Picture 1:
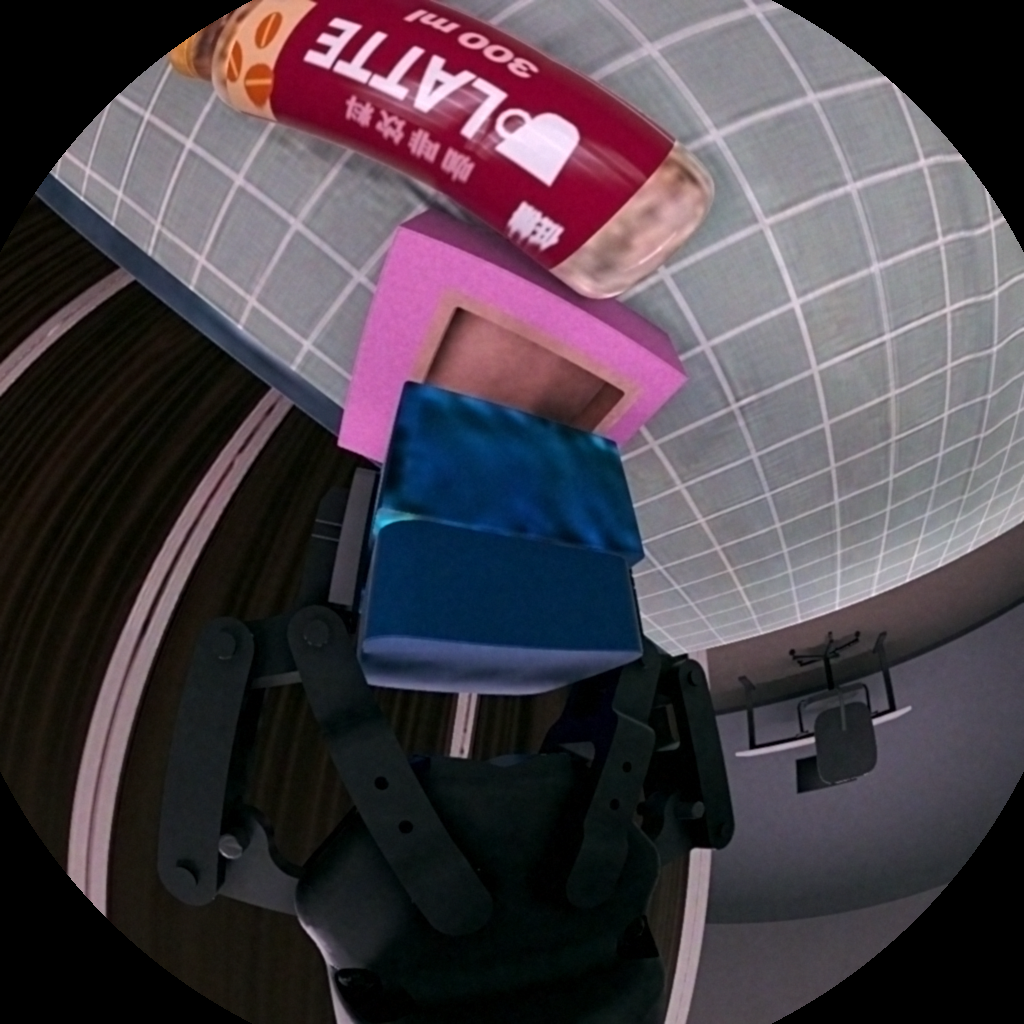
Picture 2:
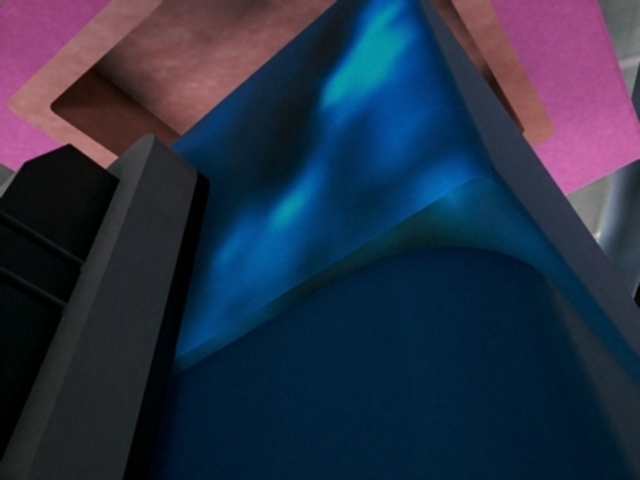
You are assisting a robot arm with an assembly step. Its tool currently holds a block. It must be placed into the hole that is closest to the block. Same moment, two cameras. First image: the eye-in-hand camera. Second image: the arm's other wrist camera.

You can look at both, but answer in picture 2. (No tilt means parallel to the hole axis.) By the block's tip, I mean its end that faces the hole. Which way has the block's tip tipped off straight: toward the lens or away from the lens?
Away from the lens, by 8°.
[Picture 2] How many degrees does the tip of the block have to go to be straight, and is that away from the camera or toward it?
8°, toward the camera
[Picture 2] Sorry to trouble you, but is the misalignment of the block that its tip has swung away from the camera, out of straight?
Yes
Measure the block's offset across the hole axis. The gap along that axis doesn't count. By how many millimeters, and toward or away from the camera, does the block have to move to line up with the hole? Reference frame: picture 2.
1.6 mm toward the camera.
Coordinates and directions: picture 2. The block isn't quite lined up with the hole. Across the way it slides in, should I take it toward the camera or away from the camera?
toward
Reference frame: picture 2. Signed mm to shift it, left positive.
2.5 mm
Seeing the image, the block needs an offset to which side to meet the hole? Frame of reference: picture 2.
The left
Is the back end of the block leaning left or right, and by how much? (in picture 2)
Left, 4°
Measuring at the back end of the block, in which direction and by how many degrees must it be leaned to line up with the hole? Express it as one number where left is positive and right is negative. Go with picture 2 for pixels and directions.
-4°
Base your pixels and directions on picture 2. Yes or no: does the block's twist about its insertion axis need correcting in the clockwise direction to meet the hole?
Yes
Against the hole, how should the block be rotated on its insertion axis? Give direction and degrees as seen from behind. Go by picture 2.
Clockwise 3°
